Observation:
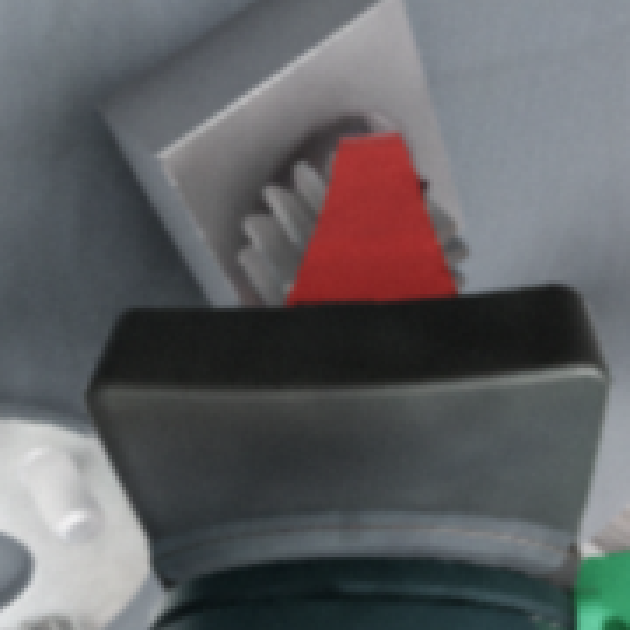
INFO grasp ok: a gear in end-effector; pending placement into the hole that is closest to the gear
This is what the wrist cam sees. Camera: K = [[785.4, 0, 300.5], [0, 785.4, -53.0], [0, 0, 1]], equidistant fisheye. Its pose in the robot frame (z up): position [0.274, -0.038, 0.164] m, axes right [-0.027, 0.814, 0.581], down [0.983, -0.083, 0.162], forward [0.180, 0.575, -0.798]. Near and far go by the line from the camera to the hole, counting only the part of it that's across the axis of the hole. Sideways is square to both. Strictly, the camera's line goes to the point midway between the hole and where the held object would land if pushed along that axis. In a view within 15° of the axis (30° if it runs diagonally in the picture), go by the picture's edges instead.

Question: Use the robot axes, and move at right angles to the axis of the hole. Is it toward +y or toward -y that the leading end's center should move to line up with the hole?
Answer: +y
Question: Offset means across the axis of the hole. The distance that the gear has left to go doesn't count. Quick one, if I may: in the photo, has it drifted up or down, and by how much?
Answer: Down, 6.7 mm
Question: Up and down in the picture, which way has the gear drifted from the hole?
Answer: Down
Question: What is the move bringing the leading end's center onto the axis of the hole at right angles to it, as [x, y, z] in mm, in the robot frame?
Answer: [0.8, 10.9, 0.0]
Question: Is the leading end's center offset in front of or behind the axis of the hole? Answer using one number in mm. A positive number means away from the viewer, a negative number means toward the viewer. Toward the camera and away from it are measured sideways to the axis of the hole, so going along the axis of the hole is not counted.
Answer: -8.6
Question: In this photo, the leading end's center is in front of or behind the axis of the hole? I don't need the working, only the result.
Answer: in front
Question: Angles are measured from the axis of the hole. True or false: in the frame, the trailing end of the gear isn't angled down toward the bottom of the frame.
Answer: False
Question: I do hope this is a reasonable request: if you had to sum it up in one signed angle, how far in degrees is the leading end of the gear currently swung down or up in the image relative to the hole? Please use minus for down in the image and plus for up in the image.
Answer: +11°
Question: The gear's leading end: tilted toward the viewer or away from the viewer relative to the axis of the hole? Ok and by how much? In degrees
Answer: 9° away
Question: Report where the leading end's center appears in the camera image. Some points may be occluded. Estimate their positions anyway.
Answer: [329, 232]
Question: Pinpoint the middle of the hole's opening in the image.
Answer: [340, 204]
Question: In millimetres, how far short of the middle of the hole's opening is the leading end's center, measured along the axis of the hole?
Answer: 9.8 mm
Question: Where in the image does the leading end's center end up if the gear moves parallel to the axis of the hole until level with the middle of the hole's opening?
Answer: [303, 214]
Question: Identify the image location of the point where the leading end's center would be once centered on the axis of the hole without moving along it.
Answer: [366, 221]
